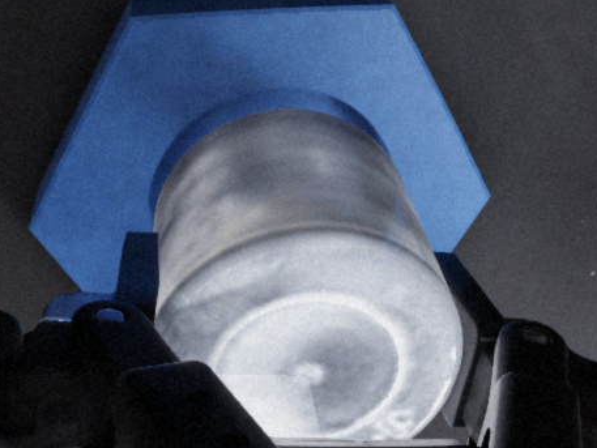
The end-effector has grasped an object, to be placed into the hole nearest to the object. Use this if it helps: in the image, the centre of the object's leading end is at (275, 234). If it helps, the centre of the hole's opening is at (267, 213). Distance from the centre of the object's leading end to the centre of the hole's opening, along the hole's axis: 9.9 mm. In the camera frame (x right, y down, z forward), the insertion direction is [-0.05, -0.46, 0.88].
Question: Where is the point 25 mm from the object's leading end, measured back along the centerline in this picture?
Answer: (285, 299)
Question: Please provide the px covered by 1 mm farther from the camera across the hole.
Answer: 3.6
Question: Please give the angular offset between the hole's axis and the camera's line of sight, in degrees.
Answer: 30
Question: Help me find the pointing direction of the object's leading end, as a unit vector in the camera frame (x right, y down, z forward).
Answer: [0.01, -0.49, 0.87]
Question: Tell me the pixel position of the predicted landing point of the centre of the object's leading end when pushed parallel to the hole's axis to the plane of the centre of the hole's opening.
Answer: (269, 213)
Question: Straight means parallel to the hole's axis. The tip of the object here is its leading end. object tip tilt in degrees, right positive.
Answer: 4
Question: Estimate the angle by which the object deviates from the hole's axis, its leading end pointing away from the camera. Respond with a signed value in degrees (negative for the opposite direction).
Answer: 0
